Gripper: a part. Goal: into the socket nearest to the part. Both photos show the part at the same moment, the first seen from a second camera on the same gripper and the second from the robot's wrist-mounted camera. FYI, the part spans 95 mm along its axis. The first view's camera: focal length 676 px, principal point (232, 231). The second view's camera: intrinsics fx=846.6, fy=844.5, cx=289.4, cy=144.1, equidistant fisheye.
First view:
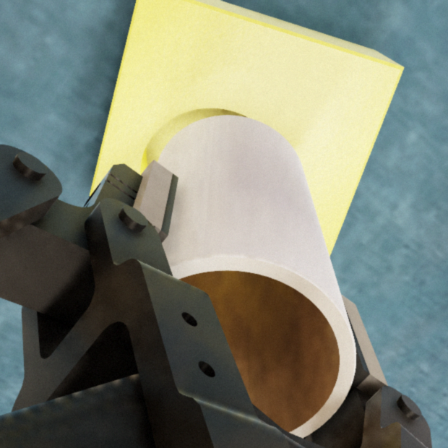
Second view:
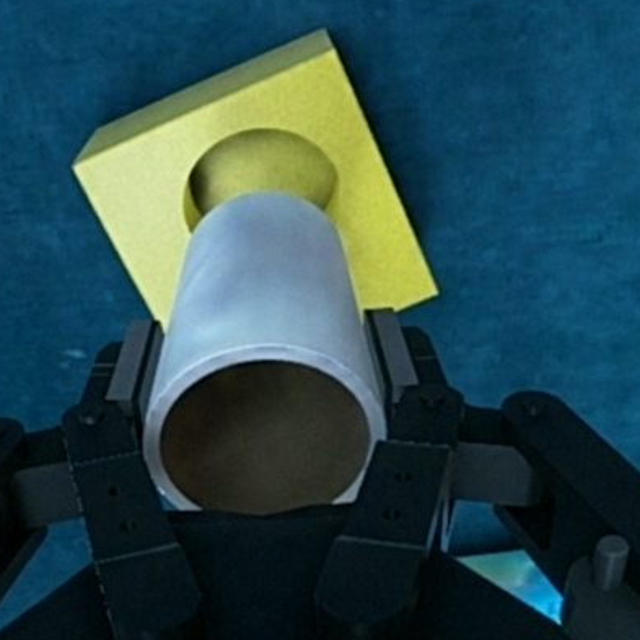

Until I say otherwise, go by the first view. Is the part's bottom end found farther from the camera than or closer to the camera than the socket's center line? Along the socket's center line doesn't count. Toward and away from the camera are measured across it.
Closer

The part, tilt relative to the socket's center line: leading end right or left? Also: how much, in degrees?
Right, 2 degrees

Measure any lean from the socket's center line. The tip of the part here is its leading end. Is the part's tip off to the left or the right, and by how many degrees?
The right, 2°

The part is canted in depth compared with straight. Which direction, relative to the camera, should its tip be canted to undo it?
Away from the camera

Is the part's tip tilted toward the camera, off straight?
Yes.

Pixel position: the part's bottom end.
(230, 185)

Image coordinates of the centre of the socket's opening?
(213, 177)

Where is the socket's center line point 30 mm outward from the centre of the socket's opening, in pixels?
(213, 205)

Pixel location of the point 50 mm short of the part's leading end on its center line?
(230, 256)

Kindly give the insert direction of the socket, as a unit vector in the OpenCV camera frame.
[-0.03, -0.38, 0.92]

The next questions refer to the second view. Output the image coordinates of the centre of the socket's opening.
(262, 202)

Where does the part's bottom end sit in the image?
(264, 264)

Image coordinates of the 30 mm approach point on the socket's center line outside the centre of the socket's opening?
(262, 237)

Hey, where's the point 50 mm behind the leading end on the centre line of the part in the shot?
(264, 341)

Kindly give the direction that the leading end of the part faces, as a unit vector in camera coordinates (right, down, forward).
[-0.03, -0.24, 0.97]

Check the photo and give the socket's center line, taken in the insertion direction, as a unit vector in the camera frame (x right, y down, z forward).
[-0.03, -0.28, 0.96]

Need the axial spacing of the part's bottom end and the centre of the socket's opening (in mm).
29.9 mm

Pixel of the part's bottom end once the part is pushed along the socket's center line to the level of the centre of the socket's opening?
(263, 226)

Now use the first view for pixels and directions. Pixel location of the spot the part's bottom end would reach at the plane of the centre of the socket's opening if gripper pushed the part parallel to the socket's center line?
(227, 158)
